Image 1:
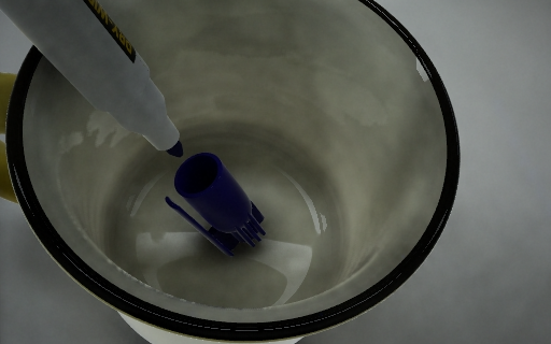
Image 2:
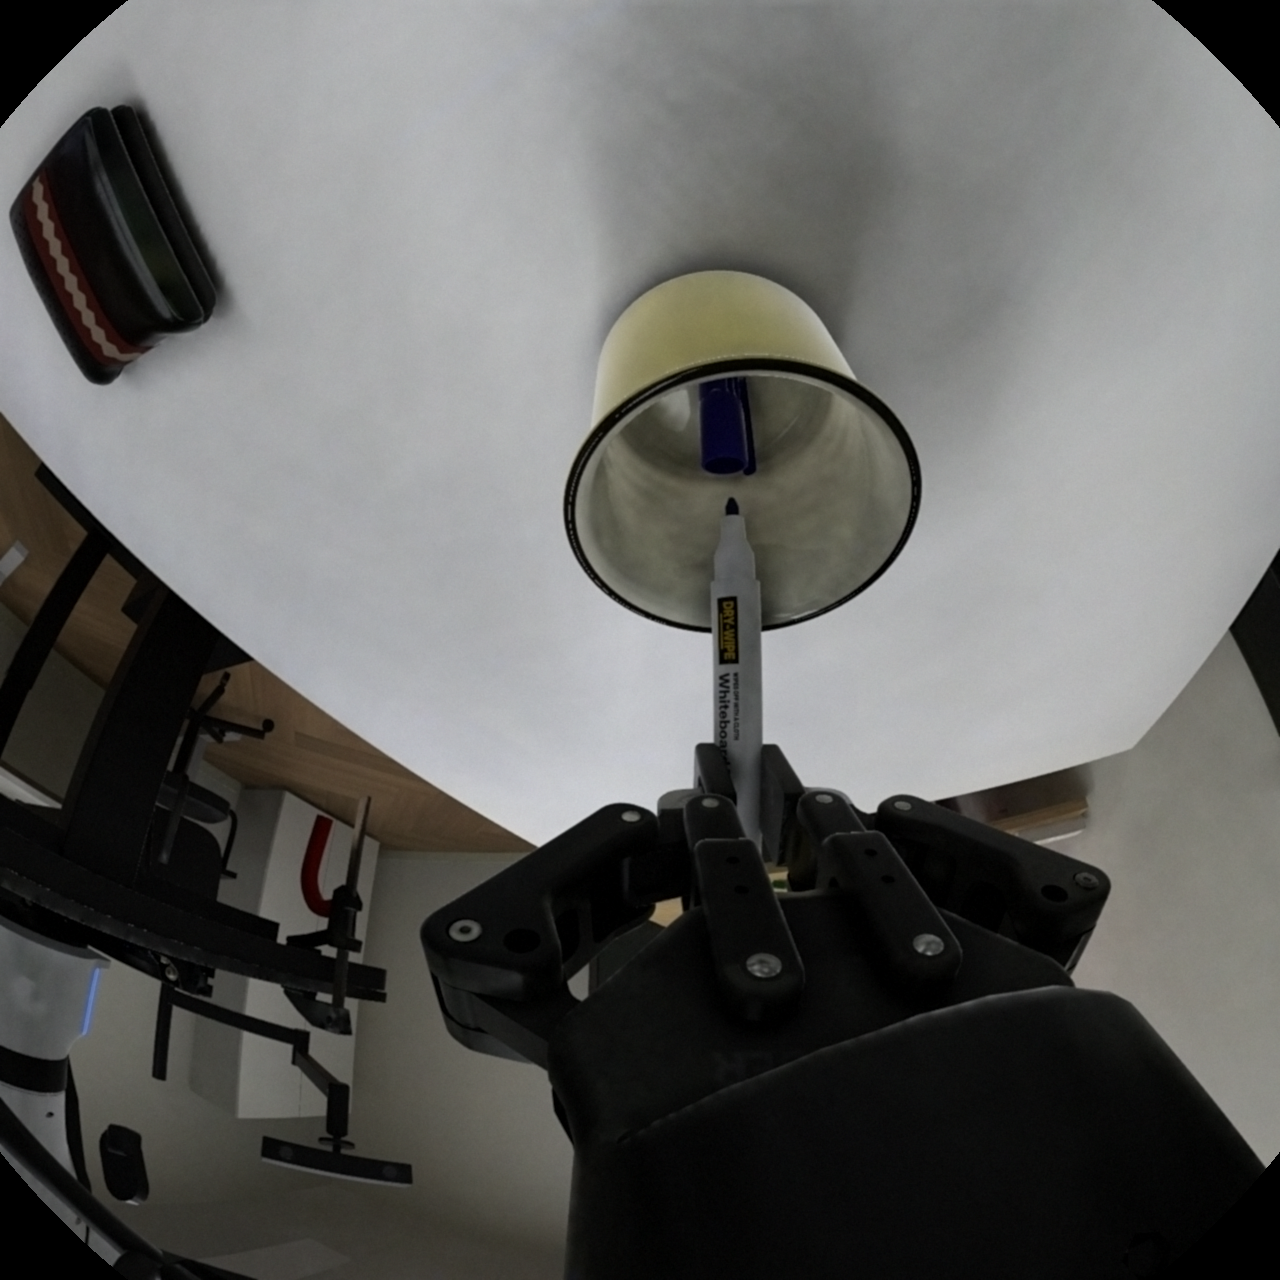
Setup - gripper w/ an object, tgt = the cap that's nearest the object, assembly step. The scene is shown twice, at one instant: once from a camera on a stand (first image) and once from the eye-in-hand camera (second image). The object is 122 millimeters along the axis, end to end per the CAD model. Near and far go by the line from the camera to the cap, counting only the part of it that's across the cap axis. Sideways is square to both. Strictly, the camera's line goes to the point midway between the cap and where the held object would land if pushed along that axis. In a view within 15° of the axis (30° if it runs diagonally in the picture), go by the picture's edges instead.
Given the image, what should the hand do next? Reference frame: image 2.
It's lined up and straight, so guide it straight in.
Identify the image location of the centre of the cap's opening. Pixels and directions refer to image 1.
(197, 174)
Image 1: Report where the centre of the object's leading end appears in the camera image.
(181, 155)
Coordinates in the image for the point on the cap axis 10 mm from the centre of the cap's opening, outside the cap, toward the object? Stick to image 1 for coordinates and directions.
(180, 155)
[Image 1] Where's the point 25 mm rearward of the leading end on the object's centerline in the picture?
(128, 95)
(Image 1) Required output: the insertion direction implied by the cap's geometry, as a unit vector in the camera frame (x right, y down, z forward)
[0.34, 0.52, 0.78]
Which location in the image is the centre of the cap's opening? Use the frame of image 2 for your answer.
(724, 465)
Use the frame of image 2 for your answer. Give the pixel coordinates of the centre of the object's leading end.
(731, 497)
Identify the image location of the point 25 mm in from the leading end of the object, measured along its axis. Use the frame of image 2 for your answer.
(734, 572)
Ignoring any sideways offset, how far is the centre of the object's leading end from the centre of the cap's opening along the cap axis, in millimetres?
12.1 mm
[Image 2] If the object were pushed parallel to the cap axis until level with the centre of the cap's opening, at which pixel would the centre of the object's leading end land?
(729, 463)
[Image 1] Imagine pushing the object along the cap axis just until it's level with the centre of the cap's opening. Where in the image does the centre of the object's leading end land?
(201, 178)
